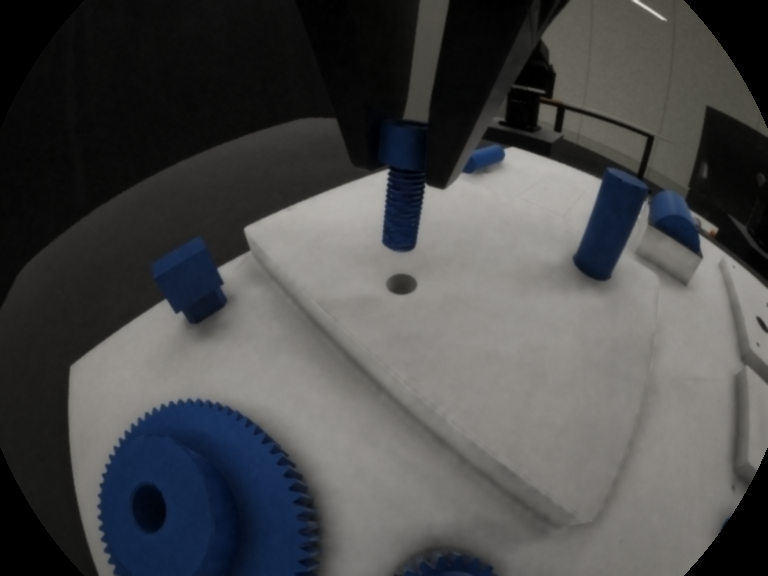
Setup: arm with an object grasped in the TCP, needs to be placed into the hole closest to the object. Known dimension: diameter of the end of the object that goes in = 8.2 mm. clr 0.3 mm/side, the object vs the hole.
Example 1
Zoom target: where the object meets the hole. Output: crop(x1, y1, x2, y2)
crop(250, 110, 520, 380)
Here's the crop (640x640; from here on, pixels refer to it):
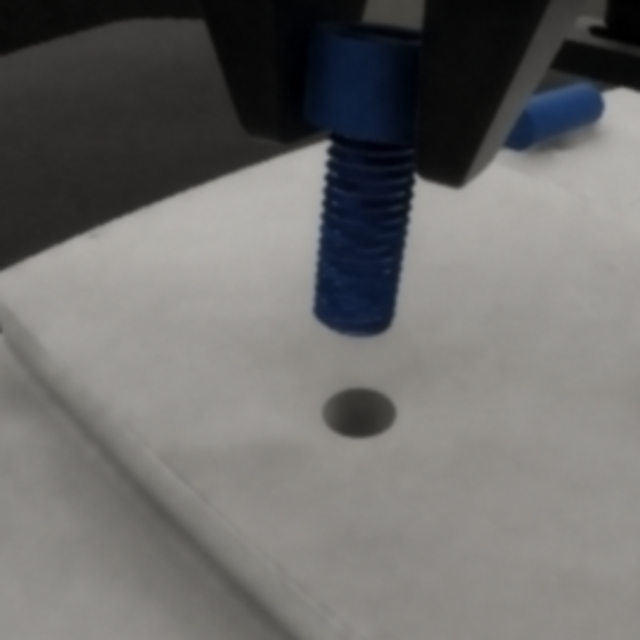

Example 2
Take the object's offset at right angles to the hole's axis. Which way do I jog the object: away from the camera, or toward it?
away

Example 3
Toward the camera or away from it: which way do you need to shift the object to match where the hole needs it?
Away

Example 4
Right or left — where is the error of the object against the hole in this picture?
Left

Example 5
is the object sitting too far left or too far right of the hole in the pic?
too far left

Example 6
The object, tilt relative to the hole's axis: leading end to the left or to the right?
Left

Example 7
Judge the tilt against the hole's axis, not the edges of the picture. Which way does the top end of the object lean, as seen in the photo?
Right

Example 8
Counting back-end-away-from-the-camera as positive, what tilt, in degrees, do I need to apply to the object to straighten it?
-2 degrees

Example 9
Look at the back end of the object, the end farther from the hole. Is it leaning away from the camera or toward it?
Away

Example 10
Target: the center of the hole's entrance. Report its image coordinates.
(359, 411)

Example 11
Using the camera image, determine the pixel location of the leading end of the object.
(353, 316)

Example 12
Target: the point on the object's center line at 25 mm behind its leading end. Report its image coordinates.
(382, 70)

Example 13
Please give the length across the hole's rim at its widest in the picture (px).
72 px

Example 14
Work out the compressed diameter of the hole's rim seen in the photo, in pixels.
48 px

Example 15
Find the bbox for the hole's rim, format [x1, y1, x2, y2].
[322, 388, 395, 436]

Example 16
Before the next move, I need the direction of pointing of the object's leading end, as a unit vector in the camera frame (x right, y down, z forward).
[-0.07, 0.76, 0.65]

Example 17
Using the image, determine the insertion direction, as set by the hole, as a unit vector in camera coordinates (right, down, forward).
[0.04, 0.73, 0.68]

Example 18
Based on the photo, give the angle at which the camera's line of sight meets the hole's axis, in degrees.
48°

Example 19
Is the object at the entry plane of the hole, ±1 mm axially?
No

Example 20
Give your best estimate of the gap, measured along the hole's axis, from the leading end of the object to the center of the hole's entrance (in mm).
17.2 mm

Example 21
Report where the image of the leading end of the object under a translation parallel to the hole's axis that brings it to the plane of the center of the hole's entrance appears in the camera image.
(353, 438)

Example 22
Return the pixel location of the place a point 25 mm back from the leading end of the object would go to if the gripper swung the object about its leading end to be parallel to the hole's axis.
(349, 71)

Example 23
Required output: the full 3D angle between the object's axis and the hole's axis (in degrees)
7°
